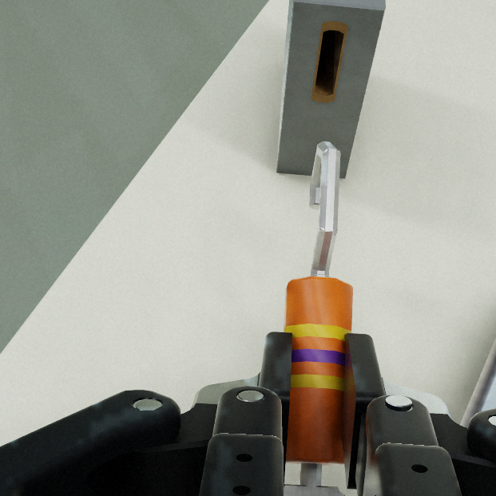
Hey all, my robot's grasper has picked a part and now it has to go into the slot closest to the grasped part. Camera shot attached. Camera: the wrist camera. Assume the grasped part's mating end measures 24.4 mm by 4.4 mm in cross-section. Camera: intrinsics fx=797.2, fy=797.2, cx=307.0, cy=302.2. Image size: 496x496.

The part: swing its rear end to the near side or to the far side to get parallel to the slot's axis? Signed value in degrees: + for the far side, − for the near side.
-12

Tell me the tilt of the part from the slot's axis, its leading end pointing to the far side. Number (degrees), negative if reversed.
-12

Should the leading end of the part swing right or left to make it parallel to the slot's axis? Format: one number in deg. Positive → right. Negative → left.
-1

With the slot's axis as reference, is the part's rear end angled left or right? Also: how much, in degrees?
Left, 1°

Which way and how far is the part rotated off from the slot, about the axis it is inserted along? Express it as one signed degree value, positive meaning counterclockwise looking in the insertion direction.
-3°

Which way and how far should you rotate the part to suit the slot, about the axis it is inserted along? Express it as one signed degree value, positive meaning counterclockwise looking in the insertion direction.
+3°

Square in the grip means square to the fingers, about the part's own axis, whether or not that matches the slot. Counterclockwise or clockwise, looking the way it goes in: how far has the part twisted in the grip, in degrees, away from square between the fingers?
clockwise, 6 degrees

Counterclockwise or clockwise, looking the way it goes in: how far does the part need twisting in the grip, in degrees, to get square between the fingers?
counterclockwise, 6 degrees

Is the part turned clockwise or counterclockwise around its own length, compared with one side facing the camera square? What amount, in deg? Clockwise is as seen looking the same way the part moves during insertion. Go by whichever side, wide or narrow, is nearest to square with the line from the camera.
Clockwise, 8°
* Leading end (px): (325, 142)
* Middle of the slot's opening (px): (328, 64)
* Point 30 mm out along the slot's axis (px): (325, 153)
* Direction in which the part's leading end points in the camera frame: [0.05, -0.97, 0.24]
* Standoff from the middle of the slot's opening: 26.7 mm
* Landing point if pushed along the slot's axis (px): (328, 63)
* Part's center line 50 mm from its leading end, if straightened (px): (320, 315)
